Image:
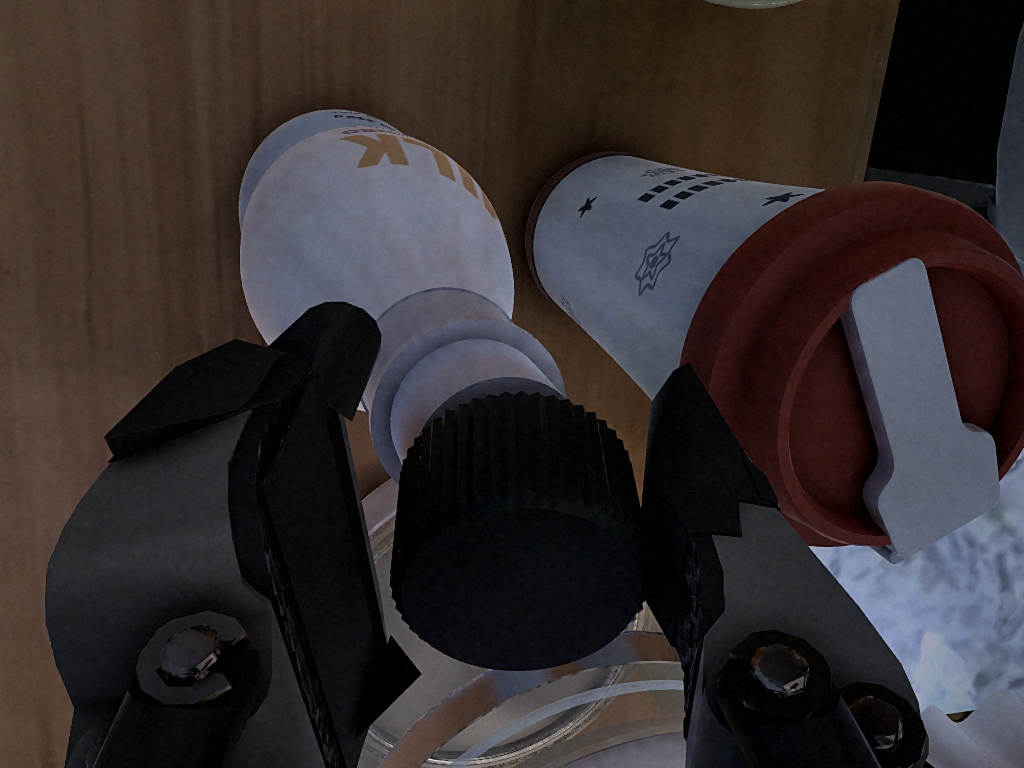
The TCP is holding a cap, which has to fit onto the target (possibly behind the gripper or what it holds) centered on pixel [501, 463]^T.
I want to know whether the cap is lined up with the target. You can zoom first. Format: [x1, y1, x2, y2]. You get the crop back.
[290, 340, 690, 740]
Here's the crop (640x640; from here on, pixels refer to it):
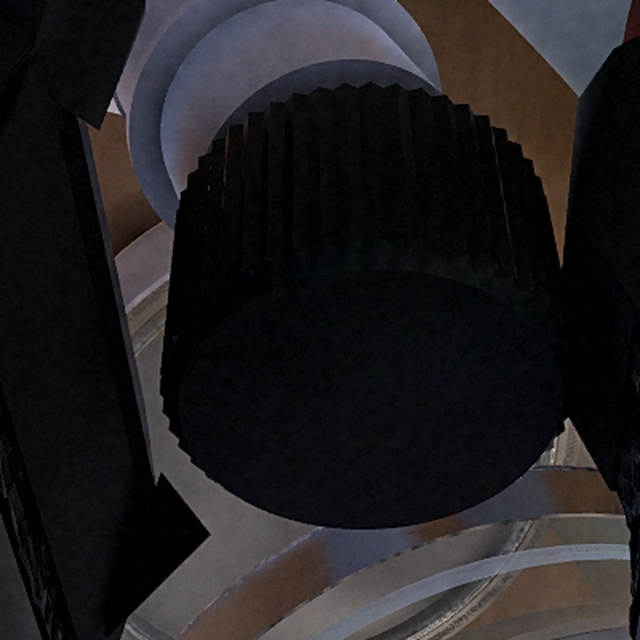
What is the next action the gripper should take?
Swing the cap's tail end 14 degrees right and 15 degrees up in the image, pivoting on its leading end. Then guide it straight on.
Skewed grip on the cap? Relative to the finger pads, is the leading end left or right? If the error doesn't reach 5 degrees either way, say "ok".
ok
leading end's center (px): [362, 230]
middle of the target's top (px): [337, 197]
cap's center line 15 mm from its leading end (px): [369, 363]
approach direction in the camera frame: [-0.28, -0.34, 0.90]
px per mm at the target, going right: 11.0
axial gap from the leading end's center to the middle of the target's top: 7 mm
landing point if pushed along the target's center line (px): [340, 196]
